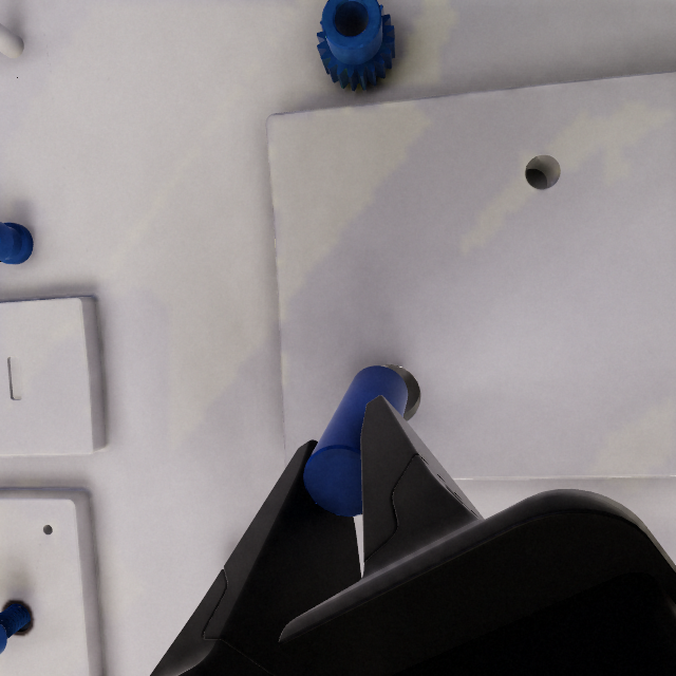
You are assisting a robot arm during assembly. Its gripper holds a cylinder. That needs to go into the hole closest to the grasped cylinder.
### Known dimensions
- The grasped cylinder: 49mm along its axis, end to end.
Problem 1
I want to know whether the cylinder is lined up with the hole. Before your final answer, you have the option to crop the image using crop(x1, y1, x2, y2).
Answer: crop(300, 310, 470, 480)
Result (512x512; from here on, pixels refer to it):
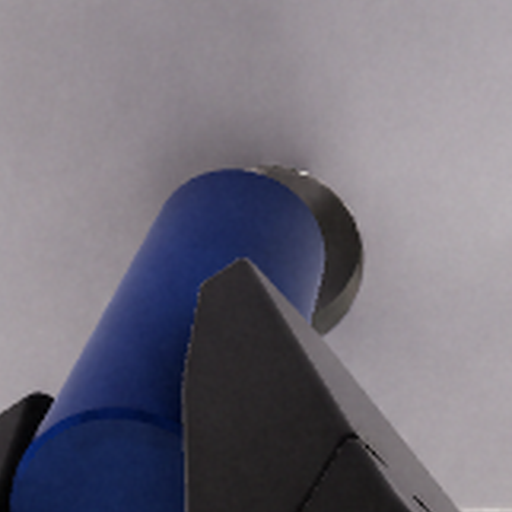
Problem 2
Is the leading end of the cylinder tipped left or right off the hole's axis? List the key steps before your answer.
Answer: Leading end at (238, 247)
30 mm back along its center line: (181, 390)
If it were straight, that would be at (212, 310)
The difference has a component of 31.4 px left
At about 13.38 px/mm, that's 31.4 / 13.38 = 2.3 mm
Its rear end leans asin(2.3 / 30) = 4° that way, so its leading end points right
Final answer: right
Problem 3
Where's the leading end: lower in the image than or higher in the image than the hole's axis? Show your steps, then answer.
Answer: Leading end at (238, 247), hole at (269, 259)
Gap along the axis ≈ 2.4 mm
Pushed straight in, it lands at (240, 243)
Its miss has a component of 15.6 px toward the top of the picture
Scale that way ≈ 10.56 px/mm
Offset = 15.6 / 10.56 = 1.5 mm
Final answer: higher
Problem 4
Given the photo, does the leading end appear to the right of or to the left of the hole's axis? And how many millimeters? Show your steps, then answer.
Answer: Leading end at (238, 247), hole at (269, 259)
Gap along the axis ≈ 2.4 mm
Pushed straight in, it lands at (240, 243)
Its miss has a component of 29.0 px left
Scale that way ≈ 10.67 px/mm
Offset = 29.0 / 10.67 = 2.7 mm
Final answer: left, 2.7 mm
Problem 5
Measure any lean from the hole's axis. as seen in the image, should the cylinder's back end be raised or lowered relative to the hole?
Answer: it should be raised.
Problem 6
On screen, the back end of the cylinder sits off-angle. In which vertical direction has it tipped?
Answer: Down
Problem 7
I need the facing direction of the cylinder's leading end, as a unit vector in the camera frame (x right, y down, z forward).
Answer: [0.22, -0.26, 0.94]
